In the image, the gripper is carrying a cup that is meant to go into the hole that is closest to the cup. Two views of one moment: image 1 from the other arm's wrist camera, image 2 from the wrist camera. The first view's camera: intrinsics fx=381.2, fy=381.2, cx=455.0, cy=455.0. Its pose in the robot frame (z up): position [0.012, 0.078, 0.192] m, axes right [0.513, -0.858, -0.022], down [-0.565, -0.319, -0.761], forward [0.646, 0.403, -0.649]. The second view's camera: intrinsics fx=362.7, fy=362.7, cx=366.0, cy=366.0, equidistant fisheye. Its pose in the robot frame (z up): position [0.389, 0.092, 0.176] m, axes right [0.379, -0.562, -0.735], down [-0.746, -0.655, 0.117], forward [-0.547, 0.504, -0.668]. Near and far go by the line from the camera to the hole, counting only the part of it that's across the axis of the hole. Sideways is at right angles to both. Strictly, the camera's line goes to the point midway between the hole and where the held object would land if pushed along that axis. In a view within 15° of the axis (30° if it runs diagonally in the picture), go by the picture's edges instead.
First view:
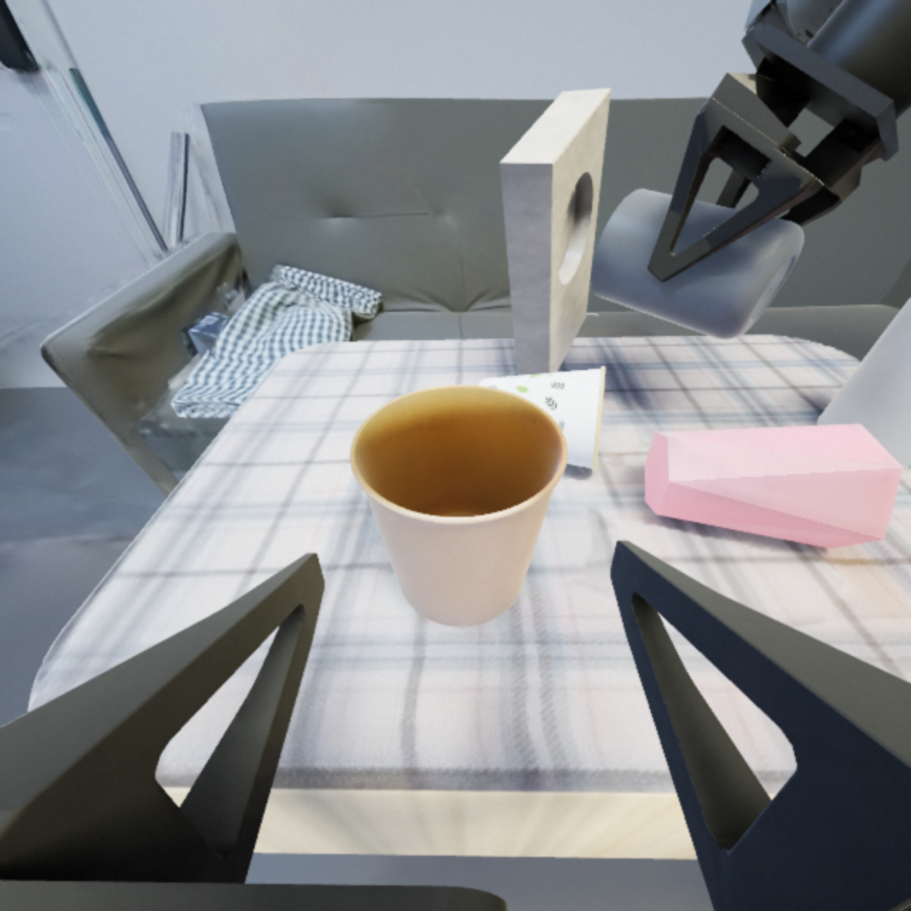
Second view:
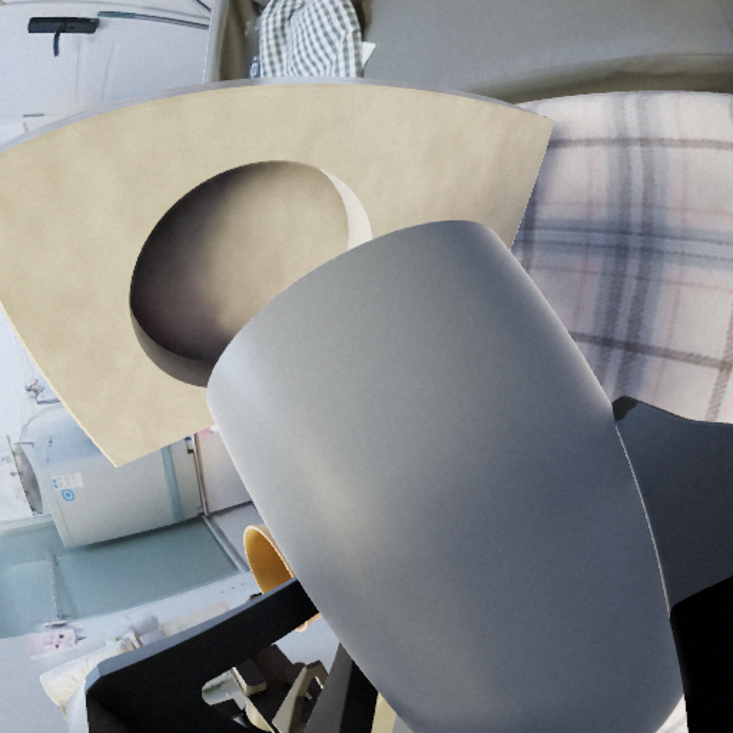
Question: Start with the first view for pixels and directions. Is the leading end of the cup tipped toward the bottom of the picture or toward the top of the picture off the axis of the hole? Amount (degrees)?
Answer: up, 8°
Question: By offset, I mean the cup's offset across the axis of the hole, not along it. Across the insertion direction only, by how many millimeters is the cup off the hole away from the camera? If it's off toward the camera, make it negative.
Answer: +9.4 mm
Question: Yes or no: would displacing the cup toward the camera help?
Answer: Yes
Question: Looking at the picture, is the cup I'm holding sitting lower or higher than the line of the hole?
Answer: lower
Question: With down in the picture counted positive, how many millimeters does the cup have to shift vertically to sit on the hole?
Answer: -7.0 mm
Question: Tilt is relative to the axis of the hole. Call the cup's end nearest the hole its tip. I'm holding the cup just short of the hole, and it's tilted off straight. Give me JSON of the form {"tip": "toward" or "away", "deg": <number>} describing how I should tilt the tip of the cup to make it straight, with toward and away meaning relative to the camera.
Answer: {"tip": "toward", "deg": 16}
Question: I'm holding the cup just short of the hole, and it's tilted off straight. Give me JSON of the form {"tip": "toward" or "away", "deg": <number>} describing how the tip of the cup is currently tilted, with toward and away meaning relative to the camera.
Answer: {"tip": "away", "deg": 16}
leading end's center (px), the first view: [620, 246]
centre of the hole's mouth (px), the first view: [576, 232]
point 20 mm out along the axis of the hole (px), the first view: [602, 234]
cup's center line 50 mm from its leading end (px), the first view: [685, 265]
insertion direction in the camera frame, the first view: [-0.86, -0.32, 0.40]
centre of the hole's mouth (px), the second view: [263, 291]
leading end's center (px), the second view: [364, 340]
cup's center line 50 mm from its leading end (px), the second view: [482, 538]
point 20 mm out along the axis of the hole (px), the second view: [294, 335]
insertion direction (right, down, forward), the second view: [-0.56, -0.66, 0.50]
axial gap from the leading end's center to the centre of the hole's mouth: 0.0331 m
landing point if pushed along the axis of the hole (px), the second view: [297, 267]
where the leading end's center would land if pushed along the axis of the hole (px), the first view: [577, 242]
